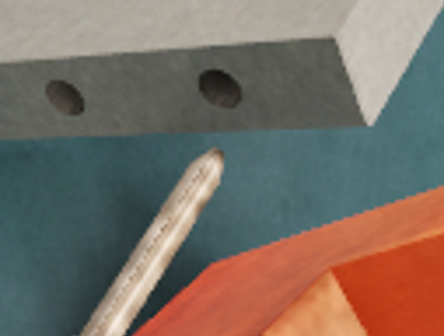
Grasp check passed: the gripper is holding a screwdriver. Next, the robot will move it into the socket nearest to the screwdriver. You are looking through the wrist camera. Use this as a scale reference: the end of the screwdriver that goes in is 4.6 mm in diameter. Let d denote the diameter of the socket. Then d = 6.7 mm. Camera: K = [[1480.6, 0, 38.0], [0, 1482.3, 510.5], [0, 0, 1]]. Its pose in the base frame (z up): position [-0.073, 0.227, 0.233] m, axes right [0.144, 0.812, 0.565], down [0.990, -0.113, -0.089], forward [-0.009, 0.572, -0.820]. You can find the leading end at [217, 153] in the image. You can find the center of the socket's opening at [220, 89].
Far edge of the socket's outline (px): [211, 103]
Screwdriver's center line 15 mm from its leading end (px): [163, 238]
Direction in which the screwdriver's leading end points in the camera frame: [0.51, -0.81, 0.30]
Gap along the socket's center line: 9 mm
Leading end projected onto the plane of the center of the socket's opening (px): [247, 106]
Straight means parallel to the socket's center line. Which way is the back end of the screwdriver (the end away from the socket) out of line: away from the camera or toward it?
Away from the camera
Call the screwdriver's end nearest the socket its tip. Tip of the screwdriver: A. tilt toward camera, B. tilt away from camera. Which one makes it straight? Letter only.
B
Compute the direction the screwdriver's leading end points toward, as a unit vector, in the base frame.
[-0.73, 0.67, 0.11]
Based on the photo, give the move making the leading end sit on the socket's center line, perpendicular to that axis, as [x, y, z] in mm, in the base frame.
[-2.9, -2.8, -1.9]
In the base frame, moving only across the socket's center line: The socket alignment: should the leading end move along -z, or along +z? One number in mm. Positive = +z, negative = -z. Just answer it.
-2
